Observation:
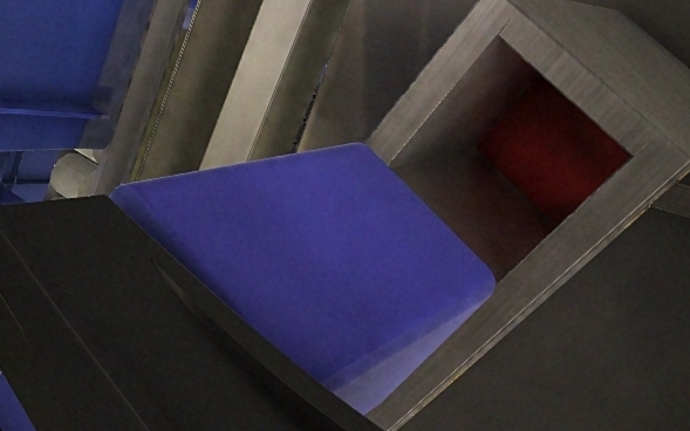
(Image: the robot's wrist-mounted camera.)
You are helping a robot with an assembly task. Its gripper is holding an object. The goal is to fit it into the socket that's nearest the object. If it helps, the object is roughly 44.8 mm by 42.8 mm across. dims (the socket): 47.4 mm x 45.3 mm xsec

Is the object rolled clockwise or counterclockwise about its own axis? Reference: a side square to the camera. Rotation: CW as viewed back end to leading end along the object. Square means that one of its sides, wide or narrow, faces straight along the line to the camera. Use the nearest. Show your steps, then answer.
Across its leading end, its midline runs from (300, 209) to (433, 352)
Square to the camera, that would run from (324, 188) to (405, 369)
So it's rolled about 22° counterclockwise
Answer: counterclockwise
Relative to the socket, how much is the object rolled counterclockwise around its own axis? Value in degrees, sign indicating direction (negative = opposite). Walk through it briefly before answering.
Across its leading end, its midline runs from (300, 209) to (433, 352)
Matched to the socket, that would run from (301, 208) to (432, 353)
So it's rolled about 1° counterclockwise
Answer: 1
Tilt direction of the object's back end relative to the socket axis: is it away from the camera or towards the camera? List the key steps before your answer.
Leading end at (364, 278)
30 mm back along its center line: (284, 313)
If it were straight, that would be at (291, 313)
The difference has a component of 6.0 px away from the camera
At about 4.31 px/mm, that's 6.0 / 4.31 = 1.4 mm
Its back end leans asin(1.4 / 30) = 3° that way, so its leading end points towards the camera
Answer: away
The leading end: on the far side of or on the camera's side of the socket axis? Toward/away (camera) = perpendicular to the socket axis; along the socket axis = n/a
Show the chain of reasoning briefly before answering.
Leading end at (364, 278), socket at (497, 163)
Gap along the axis ≈ 60.8 mm
Pushed straight in, it lands at (465, 230)
Its miss has a component of 55.3 px away from the camera
Scale that way ≈ 3.61 px/mm
Offset = 55.3 / 3.61 = 15.3 mm
Answer: far side
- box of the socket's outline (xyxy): [384, 35, 632, 283]
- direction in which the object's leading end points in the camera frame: [0.61, -0.21, 0.76]
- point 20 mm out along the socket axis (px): (470, 171)
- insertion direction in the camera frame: [0.57, -0.21, 0.79]
